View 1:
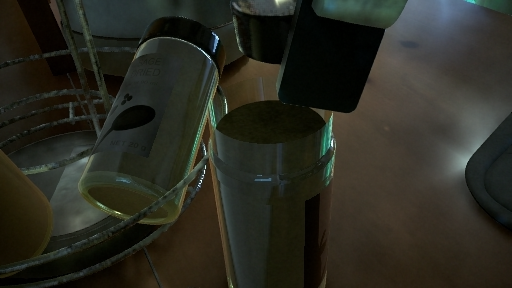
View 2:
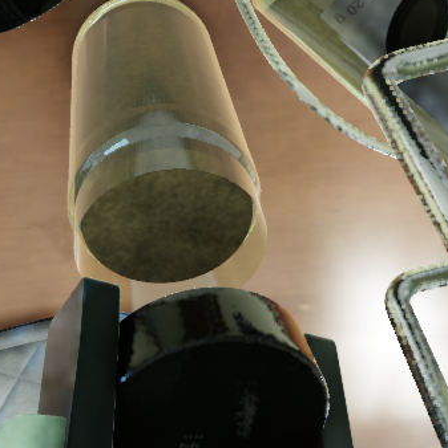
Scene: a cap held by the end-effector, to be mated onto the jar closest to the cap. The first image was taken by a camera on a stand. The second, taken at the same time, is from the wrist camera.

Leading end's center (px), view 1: (308, 31)
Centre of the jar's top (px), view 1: (270, 129)
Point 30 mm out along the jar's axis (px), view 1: (267, 44)
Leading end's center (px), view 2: (198, 375)
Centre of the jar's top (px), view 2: (167, 220)
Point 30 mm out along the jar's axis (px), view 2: (183, 324)
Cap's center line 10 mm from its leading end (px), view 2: (209, 414)
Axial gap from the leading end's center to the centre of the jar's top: 28.9 mm
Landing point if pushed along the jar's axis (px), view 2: (181, 273)
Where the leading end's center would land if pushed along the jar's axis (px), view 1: (306, 111)
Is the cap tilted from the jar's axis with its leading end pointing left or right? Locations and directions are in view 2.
Left
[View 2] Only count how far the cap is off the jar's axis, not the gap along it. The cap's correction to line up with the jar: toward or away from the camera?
Toward
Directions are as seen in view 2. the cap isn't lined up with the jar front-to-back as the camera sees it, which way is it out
back, away from the camera
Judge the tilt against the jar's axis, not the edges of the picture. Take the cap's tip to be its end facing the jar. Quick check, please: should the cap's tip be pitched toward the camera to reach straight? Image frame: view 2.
Yes
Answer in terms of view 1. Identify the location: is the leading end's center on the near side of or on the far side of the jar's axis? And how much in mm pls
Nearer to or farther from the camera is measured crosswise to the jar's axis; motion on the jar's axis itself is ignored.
Far side, 10.8 mm
